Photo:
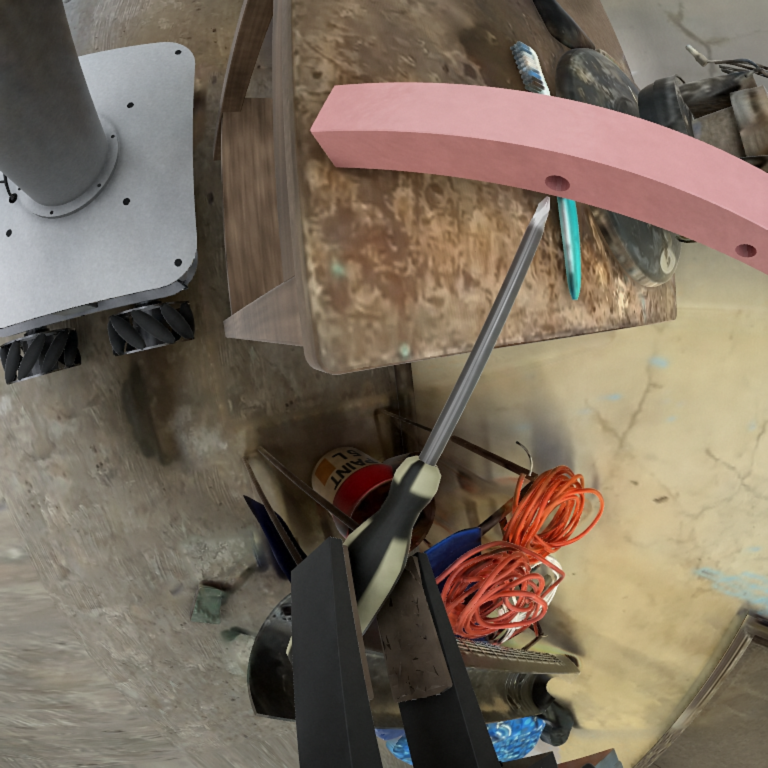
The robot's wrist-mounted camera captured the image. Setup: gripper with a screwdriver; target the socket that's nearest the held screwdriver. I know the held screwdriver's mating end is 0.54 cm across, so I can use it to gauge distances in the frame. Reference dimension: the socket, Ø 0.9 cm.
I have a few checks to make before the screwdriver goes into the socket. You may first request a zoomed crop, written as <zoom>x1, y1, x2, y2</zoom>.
<zoom>480, 140, 630, 290</zoom>
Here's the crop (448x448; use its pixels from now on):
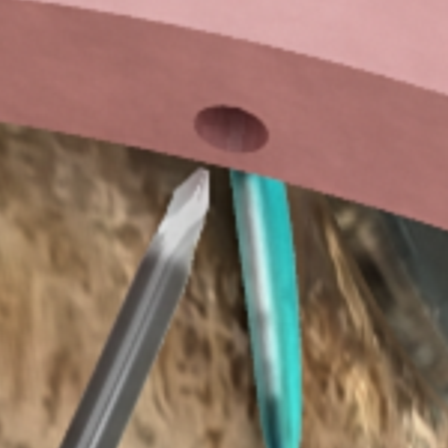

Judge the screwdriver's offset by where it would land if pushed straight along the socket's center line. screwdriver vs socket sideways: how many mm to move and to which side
2.3 mm, right

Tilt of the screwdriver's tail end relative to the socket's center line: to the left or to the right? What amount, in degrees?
left, 10°

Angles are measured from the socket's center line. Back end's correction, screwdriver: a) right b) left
a

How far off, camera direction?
4.1 mm too close to the camera.

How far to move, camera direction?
4.1 mm away from the camera.

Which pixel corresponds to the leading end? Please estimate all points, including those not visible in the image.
[204, 171]

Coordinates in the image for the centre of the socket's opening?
[231, 129]

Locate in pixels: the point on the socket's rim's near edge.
[235, 106]

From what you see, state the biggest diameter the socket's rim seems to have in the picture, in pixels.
78 px

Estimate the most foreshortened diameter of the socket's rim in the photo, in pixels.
45 px

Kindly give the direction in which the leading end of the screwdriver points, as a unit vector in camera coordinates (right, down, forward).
[0.44, -0.90, -0.04]

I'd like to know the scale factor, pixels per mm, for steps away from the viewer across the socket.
5.1

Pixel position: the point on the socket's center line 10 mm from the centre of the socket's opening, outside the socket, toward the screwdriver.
[220, 197]

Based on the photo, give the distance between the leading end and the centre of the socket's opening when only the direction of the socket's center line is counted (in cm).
0.98 cm

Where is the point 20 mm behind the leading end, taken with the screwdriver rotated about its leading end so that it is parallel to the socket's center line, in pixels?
[175, 326]

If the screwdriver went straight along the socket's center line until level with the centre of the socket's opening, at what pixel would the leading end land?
[215, 104]
